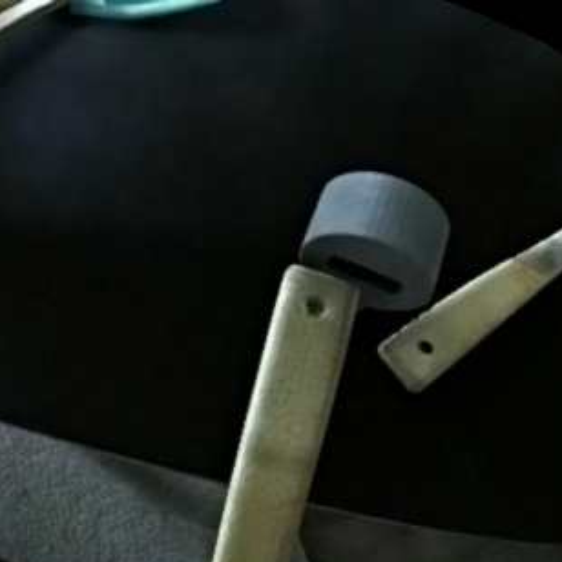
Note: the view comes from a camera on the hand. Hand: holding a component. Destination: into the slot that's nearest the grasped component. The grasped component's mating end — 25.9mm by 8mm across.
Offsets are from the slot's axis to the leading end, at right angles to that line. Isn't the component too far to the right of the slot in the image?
No
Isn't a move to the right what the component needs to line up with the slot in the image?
Yes
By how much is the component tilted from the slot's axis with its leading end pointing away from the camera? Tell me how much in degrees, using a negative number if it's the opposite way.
4.5
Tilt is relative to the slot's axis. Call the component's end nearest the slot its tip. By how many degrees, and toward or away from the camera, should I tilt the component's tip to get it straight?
4.5 degrees, toward the camera.
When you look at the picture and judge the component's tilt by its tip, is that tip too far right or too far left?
The tip is too far left.
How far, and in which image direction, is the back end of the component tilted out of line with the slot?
3.5° to the right
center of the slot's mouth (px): (365, 275)
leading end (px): (323, 277)
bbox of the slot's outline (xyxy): [324, 253, 407, 296]
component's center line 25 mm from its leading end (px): (308, 332)
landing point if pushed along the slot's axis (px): (328, 263)
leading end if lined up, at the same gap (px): (360, 289)
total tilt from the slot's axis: 5.7°
